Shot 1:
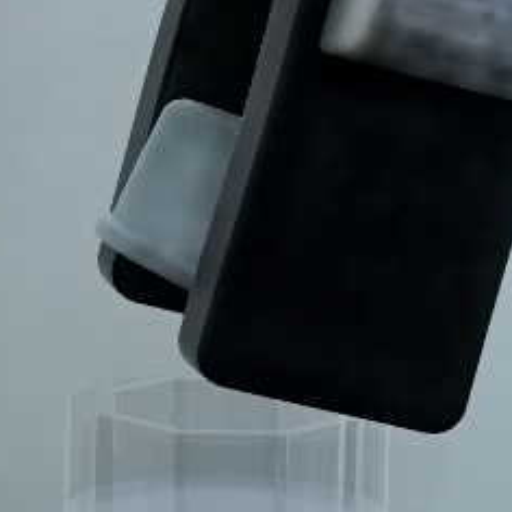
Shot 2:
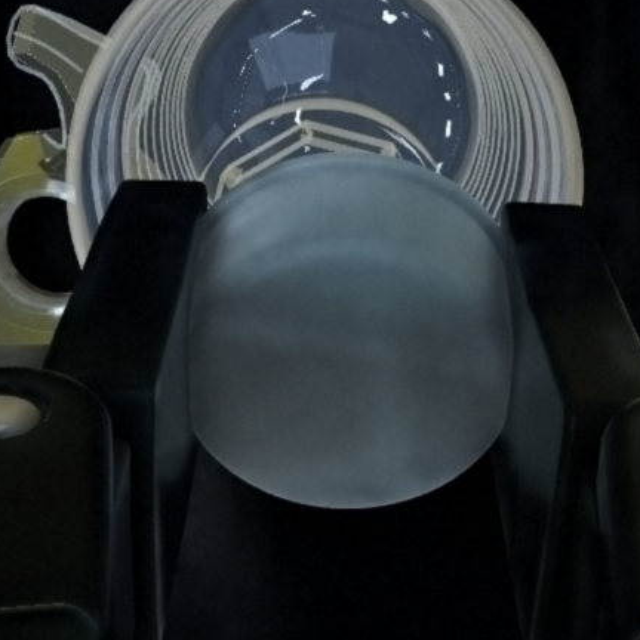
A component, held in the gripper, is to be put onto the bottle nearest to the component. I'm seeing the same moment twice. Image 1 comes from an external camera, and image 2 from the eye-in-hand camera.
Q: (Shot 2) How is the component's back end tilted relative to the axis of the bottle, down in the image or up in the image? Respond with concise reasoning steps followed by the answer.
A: Leading end at (349, 300)
10 mm back along its center line: (347, 372)
If it were straight, that would be at (349, 326)
The difference has a component of 49.0 px down in the image
At about 12.31 px/mm, that's 49.0 / 12.31 = 4.0 mm
Its back end leans asin(4.0 / 10) = 24° that way, so its leading end points up in the image
So: down

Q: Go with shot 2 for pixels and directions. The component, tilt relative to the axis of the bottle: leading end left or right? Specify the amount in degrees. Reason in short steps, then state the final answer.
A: Leading end at (349, 300)
10 mm back along its center line: (347, 372)
If it were straight, that would be at (349, 326)
The difference has a component of 2.5 px left
At about 12.71 px/mm, that's 2.5 / 12.71 = 0.2 mm
Its back end leans asin(0.2 / 10) = 1° that way, so its leading end points right
So: 1° right

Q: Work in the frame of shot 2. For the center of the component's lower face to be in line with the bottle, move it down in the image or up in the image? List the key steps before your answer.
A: Leading end at (349, 300), bottle at (321, 250)
Gap along the axis ≈ 7.2 mm
Pushed straight on, it lands at (348, 284)
Its miss has a component of 34.1 px down in the image
Scale that way ≈ 10.89 px/mm
Offset = 34.1 / 10.89 = 3.1 mm
So: up

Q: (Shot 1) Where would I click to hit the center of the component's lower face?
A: (261, 306)

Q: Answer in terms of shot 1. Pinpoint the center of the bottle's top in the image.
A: (229, 404)

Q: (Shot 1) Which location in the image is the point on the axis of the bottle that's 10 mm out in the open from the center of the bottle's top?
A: (232, 279)

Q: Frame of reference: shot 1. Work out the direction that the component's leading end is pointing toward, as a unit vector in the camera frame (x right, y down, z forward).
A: [-0.42, 0.91, 0.02]

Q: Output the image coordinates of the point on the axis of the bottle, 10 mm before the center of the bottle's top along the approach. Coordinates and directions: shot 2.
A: (320, 270)

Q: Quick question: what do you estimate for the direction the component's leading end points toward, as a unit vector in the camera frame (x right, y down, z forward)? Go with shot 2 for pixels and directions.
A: [-0.03, -0.59, 0.81]

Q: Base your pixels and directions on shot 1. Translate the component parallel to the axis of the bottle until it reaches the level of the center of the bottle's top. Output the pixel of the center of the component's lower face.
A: (258, 396)

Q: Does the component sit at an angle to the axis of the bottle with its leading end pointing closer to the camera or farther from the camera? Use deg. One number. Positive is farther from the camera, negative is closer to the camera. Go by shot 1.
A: -6

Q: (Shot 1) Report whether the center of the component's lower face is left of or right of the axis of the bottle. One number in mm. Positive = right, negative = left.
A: 2.3

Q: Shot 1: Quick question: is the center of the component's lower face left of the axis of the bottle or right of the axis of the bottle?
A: right

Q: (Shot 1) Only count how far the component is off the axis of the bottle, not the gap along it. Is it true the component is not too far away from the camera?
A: No
